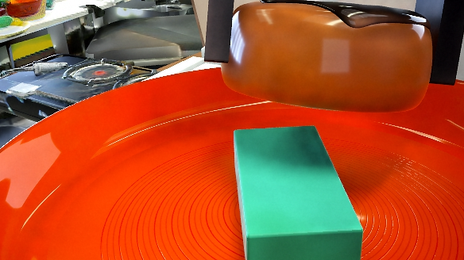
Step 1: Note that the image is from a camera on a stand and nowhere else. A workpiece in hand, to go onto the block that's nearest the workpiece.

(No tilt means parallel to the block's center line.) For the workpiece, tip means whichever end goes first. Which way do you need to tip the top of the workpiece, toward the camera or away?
toward
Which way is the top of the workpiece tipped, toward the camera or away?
away
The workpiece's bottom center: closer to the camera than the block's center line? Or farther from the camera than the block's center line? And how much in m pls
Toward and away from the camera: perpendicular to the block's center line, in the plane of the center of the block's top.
0.0195 m farther
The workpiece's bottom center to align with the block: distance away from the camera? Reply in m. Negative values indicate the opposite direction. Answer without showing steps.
-0.0195
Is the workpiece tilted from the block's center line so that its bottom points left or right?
left
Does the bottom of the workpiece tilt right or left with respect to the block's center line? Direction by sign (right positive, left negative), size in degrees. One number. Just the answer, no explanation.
-7
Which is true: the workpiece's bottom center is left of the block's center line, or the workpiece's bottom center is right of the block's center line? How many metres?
0.0088 m right
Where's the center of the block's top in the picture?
[286, 169]
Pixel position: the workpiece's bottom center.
[318, 95]
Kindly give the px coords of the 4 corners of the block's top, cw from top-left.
[232, 128], [315, 122], [365, 228], [245, 236]
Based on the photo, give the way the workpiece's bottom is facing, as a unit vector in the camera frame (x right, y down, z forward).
[-0.09, 0.97, 0.24]
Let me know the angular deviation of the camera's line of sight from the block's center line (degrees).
60
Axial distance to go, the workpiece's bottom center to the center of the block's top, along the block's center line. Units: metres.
0.0152 m
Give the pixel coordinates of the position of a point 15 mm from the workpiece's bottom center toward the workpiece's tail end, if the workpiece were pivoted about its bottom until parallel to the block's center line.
[319, 47]
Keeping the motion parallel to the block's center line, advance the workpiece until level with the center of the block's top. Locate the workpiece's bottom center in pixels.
[316, 139]
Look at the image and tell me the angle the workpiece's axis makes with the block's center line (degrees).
15
